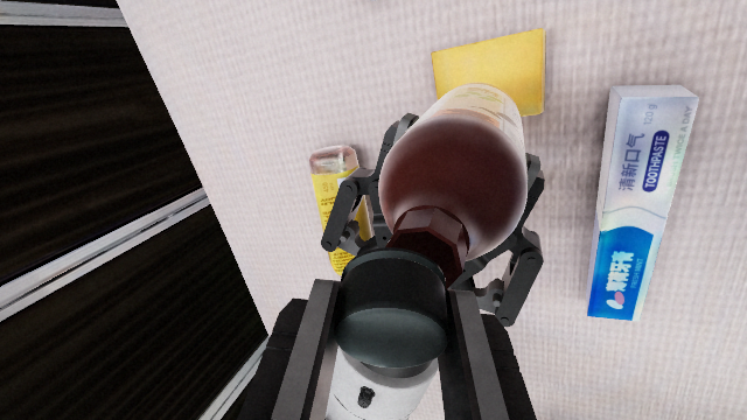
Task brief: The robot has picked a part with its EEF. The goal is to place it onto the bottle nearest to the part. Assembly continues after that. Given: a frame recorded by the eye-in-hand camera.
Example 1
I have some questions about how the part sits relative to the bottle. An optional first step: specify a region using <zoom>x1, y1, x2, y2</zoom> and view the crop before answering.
<zoom>350, 160, 530, 340</zoom>
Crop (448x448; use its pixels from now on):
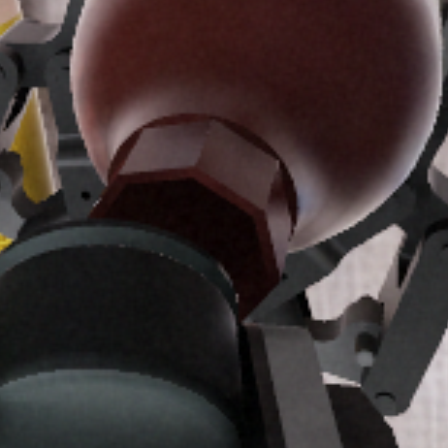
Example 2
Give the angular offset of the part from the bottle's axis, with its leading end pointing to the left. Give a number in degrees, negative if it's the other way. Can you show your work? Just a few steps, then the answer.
Leading end at (106, 309)
10 mm back along its center line: (103, 386)
If it were straight, that would be at (80, 369)
The difference has a component of 27.4 px to the right
At about 9.63 px/mm, that's 27.4 / 9.63 = 2.8 mm
Its back end leans asin(2.8 / 10) = 16° that way, so its leading end points to the left
Final answer: 16
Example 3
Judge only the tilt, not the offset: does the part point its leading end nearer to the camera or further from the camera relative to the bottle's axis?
Nearer
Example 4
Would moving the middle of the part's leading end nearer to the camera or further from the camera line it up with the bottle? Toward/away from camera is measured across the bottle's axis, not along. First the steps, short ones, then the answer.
Leading end at (106, 309), bottle at (178, 252)
Gap along the axis ≈ 8.0 mm
Pushed straight on, it lands at (124, 269)
Its miss has a component of 36.5 px further from the camera
Scale that way ≈ 6.6 px/mm
Offset = 36.5 / 6.6 = 5.5 mm
Final answer: Nearer
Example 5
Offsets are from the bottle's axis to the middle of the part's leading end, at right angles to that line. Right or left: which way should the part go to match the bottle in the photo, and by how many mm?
Right, 5.2 mm
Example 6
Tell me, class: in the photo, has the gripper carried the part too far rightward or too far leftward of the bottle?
It has carried it too far leftward.
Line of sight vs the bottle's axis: 37°
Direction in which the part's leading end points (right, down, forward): [0.08, -0.63, 0.77]
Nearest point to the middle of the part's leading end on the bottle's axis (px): (163, 293)
